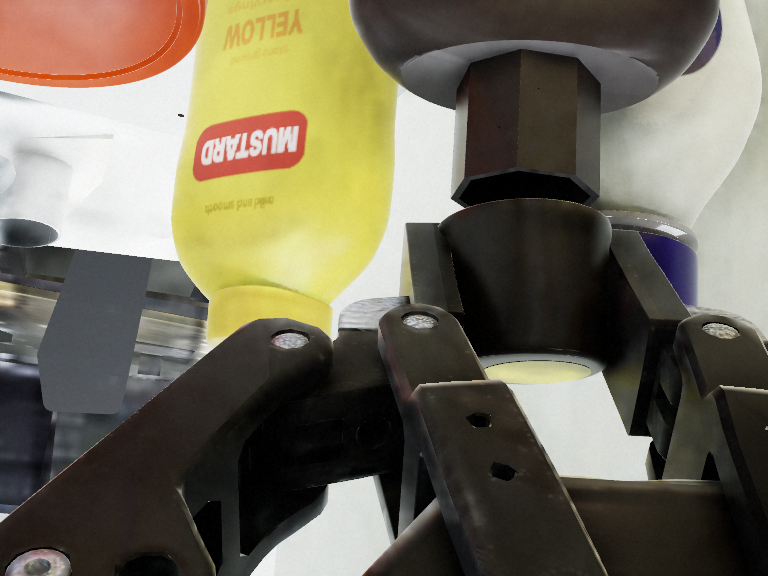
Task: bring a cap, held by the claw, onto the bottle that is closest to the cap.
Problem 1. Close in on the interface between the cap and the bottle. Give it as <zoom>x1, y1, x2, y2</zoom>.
<zoom>370, 80, 660, 370</zoom>
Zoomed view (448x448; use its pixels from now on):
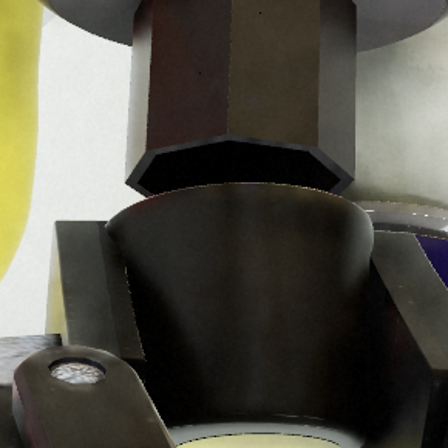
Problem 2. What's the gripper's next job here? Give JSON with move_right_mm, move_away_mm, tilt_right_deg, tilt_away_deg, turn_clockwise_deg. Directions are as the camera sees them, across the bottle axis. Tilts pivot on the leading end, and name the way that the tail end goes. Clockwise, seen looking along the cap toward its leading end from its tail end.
{"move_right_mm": 0.1, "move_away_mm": -6.5, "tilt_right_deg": -3, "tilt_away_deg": 0, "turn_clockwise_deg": 0}
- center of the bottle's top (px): (237, 181)
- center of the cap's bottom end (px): (235, 233)
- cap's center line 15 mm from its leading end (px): (238, 354)
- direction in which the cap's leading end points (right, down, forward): [0.02, -0.96, 0.30]
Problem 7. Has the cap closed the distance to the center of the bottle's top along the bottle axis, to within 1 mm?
no
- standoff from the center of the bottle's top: 4 mm
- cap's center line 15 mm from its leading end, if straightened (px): (231, 354)
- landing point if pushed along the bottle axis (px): (236, 202)
